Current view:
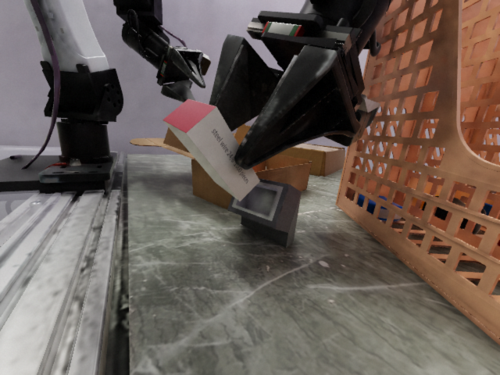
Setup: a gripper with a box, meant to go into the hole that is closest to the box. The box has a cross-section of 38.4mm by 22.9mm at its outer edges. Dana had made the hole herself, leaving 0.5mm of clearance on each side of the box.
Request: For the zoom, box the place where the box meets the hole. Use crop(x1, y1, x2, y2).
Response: crop(110, 100, 330, 320)
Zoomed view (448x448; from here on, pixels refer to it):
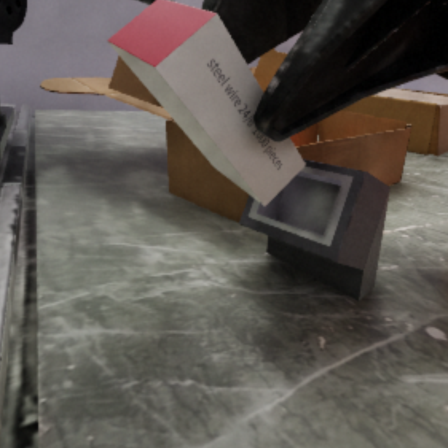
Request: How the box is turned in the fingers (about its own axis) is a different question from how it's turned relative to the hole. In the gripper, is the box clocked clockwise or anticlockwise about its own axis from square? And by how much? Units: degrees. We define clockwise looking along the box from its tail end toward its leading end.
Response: Anticlockwise, 1°
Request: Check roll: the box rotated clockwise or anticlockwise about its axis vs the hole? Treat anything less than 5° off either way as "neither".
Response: Clockwise
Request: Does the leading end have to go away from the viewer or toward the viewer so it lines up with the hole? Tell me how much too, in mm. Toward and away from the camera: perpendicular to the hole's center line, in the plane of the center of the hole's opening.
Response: Toward, 9.0 mm
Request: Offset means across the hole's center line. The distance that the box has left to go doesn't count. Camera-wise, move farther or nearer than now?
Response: Nearer
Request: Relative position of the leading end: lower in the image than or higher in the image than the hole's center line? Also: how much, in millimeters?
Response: Higher, 5.4 mm
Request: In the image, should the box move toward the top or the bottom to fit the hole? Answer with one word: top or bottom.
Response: bottom
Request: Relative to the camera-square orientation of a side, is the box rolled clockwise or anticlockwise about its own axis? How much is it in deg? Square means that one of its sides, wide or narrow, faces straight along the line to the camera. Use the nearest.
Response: Anticlockwise, 14°
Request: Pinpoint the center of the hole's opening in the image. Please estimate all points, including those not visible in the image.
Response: (296, 198)
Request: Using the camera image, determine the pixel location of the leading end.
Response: (257, 166)
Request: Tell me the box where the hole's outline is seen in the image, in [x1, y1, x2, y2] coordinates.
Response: [256, 165, 342, 237]
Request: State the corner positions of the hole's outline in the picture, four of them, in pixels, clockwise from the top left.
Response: (273, 165), (342, 180), (323, 237), (256, 213)
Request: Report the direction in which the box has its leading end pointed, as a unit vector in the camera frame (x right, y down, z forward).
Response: [0.39, 0.59, 0.71]
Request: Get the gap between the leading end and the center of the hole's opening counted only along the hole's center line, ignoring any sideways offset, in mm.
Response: 20.6 mm
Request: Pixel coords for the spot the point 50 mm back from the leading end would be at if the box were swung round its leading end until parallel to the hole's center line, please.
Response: (156, 117)
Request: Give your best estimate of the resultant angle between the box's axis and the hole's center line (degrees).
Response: 21°
